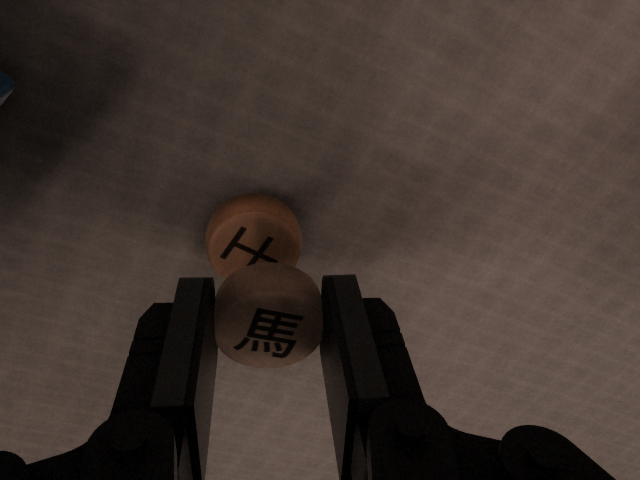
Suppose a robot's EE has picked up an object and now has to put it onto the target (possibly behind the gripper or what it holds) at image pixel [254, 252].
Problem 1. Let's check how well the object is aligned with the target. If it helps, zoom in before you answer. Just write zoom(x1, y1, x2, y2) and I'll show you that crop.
zoom(140, 200, 380, 440)
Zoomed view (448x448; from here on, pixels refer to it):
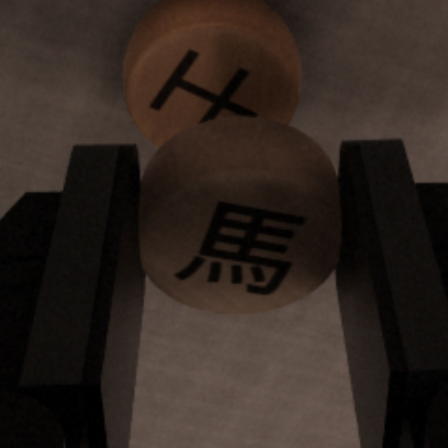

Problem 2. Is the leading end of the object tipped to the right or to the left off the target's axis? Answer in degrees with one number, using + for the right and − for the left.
1
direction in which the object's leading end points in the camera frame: [-0.09, -0.61, 0.79]

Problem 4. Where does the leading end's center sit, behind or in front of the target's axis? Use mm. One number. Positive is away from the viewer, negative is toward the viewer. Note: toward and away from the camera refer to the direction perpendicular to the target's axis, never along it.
-0.5
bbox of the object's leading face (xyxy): [140, 112, 337, 255]
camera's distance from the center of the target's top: 14.6 cm
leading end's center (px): (239, 187)
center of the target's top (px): (213, 98)
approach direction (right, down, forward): [-0.11, -0.59, 0.80]
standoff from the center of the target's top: 19.3 mm
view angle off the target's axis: 37 degrees
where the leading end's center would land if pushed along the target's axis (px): (235, 94)
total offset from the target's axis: 3.1 mm
